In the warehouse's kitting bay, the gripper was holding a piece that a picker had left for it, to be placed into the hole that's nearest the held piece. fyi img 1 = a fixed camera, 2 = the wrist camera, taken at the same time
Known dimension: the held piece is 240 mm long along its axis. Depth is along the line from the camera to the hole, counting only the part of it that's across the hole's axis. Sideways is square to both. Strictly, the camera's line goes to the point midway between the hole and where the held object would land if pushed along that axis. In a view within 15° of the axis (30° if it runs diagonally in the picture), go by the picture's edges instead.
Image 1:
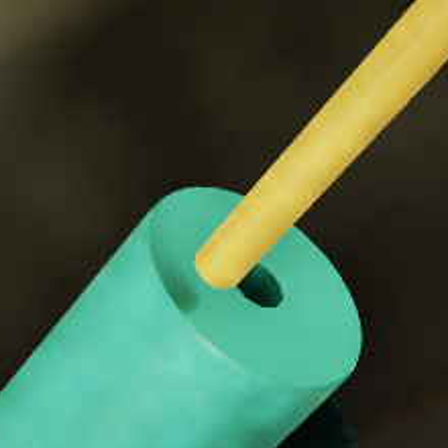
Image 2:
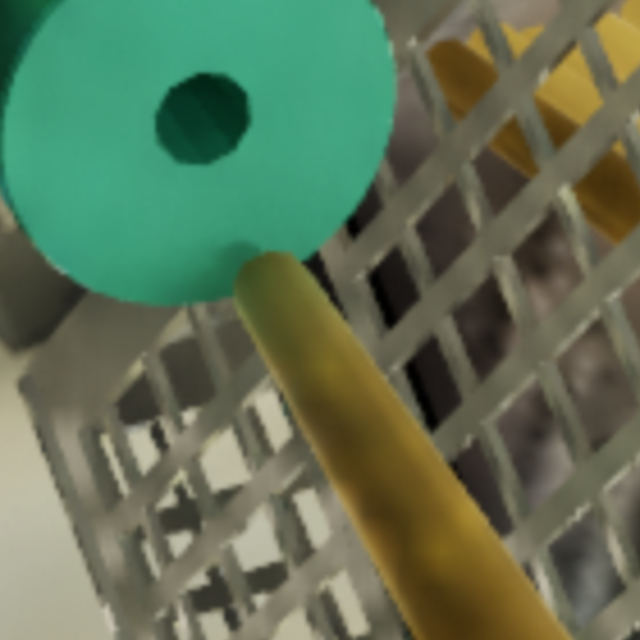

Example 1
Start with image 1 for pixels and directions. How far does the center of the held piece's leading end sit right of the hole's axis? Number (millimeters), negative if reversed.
-3.7
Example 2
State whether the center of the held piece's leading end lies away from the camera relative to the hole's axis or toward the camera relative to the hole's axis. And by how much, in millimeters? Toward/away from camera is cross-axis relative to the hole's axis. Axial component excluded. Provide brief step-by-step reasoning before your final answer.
Image 1: leading end at [210, 275], hole at [256, 283]
Image 2: leading end at [268, 283], hole at [202, 119]
Let g be the gap along the axis, d the offset away from image 1's camera, and s the offset to the right in image 1
s ≈ -3.7 mm
In image 1 it looks -2.3 mm out along the axis: 0.82 g + 0.57 d + 0.01 s = -2.3
In image 2 it looks 10.3 mm out along the axis: 0.47 g - 0.88 d - 0.1 s = 10.3
Solving: g = 3.7 mm, d = -9.3 mm
Answer: toward, 9.3 mm
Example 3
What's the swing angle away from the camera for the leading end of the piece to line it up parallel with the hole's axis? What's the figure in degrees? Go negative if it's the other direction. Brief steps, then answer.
Leading end at [210, 275]
30 mm back along its center line: [430, 31]
If it were straight, that would be at [412, 47]
The difference has a component of 30.7 px away from the camera
At about 5.46 px/mm, that's 30.7 / 5.46 = 5.6 mm
Its rear end leans asin(5.6 / 30) = 11° that way, so its leading end points toward the camera
Answer: +11
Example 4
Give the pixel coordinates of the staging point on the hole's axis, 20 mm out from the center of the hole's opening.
[382, 146]
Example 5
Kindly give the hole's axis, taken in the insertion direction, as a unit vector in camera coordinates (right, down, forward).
[-0.46, 0.62, 0.64]
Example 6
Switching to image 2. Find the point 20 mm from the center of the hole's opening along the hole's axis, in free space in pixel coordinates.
[303, 255]
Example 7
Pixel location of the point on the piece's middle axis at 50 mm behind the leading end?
[452, 577]
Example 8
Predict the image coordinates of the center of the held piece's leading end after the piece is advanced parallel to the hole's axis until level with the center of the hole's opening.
[250, 258]
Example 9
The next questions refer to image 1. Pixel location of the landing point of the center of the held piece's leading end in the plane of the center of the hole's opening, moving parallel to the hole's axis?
[188, 299]
